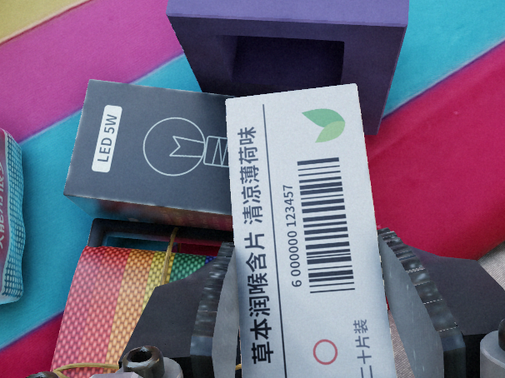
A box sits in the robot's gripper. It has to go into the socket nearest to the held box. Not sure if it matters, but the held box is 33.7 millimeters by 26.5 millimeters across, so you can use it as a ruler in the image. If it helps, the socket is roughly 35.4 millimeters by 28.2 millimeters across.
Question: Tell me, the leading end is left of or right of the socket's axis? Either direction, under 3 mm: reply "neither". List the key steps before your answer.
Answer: Leading end at (292, 110), socket at (281, 63)
Gap along the axis ≈ 16.5 mm
Pushed straight in, it lands at (298, 57)
Its miss has a component of 16.0 px right
Scale that way ≈ 3.47 px/mm
Offset = 16.0 / 3.47 = 4.6 mm
Answer: right
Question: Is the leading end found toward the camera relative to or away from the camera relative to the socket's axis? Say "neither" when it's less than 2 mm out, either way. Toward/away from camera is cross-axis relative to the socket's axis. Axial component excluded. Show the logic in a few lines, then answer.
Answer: Leading end at (292, 110), socket at (281, 63)
Gap along the axis ≈ 16.5 mm
Pushed straight in, it lands at (298, 57)
Its miss has a component of 8.7 px toward the camera
Scale that way ≈ 1.73 px/mm
Offset = 8.7 / 1.73 = 5.0 mm
Answer: toward
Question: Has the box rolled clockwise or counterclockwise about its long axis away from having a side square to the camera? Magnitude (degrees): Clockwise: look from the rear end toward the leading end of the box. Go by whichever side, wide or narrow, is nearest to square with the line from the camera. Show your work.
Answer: Across its leading end, its midline runs from (232, 117) to (353, 103)
Square to the camera, that would run from (232, 116) to (353, 103)
So it's rolled about 1° counterclockwise
Answer: counterclockwise, 1°
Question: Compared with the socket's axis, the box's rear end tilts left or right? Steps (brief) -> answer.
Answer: Leading end at (292, 110)
50 mm back along its center line: (311, 295)
If it were straight, that would be at (270, 294)
The difference has a component of 40.7 px right
At about 4.04 px/mm, that's 40.7 / 4.04 = 10.1 mm
Its rear end leans asin(10.1 / 50) = 12° that way, so its leading end points left
Answer: right
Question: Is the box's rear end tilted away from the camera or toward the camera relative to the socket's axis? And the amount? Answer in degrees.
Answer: 0°
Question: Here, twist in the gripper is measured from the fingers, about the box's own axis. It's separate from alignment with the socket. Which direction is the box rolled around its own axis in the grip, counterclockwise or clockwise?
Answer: counterclockwise
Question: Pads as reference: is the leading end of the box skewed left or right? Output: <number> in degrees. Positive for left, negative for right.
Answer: 0
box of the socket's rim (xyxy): [214, 34, 345, 89]
